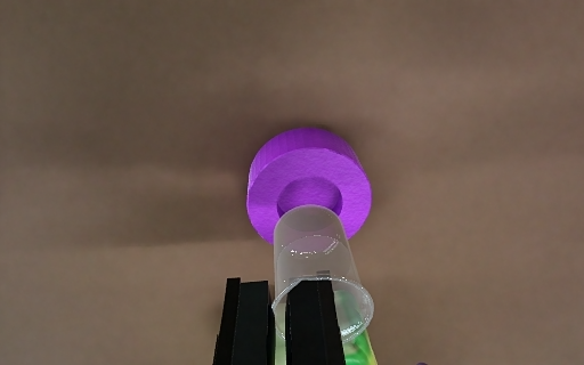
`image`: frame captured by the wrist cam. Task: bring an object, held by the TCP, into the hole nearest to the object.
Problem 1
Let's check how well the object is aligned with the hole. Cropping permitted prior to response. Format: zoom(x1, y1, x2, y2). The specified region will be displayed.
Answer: zoom(220, 140, 410, 330)
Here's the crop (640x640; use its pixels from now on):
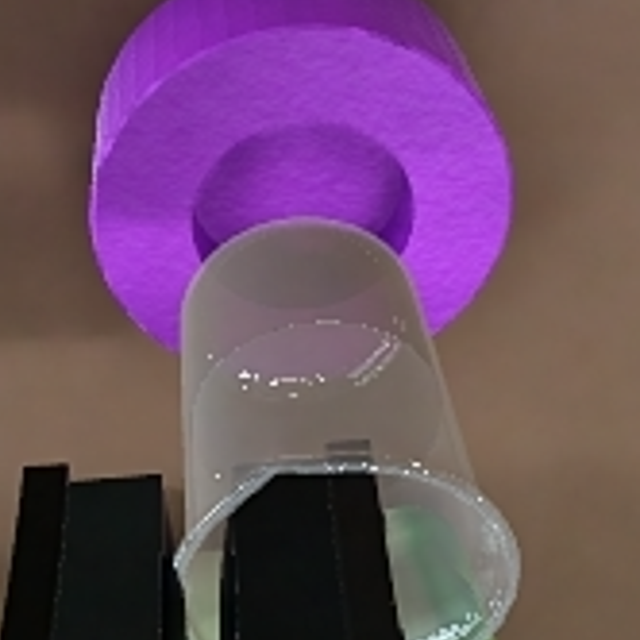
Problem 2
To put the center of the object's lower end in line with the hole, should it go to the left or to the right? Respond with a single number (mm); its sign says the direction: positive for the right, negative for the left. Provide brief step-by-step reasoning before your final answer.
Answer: Leading end at (297, 305), hole at (303, 219)
Gap along the axis ≈ 17.7 mm
Pushed straight in, it lands at (286, 235)
Its miss has a component of 19.2 px to the left
Scale that way ≈ 6.46 px/mm
Offset = 19.2 / 6.46 = 3.0 mm
So: 3.0
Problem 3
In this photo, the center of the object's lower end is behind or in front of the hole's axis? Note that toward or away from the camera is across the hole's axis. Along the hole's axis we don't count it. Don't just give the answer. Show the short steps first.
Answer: Leading end at (297, 305), hole at (303, 219)
Gap along the axis ≈ 17.7 mm
Pushed straight in, it lands at (286, 235)
Its miss has a component of 12.4 px away from the viewer
Scale that way ≈ 5.35 px/mm
Offset = 12.4 / 5.35 = 2.3 mm
So: Behind
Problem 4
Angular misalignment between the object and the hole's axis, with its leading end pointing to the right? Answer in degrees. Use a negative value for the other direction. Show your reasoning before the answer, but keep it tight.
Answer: Leading end at (297, 305)
30 mm back along its center line: (322, 456)
If it were straight, that would be at (321, 455)
The difference has a component of 0.3 px to the right
At about 8.19 px/mm, that's 0.3 / 8.19 = 0.0 mm
Its tail end leans asin(0.0 / 30) = 0° that way
So: 0
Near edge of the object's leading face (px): (281, 213)
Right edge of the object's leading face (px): (408, 286)
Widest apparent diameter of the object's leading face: 223 px
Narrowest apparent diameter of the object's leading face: 177 px
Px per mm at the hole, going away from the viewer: 5.4
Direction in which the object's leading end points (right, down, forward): [-0.06, -0.50, 0.86]
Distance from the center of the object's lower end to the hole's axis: 3.8 mm
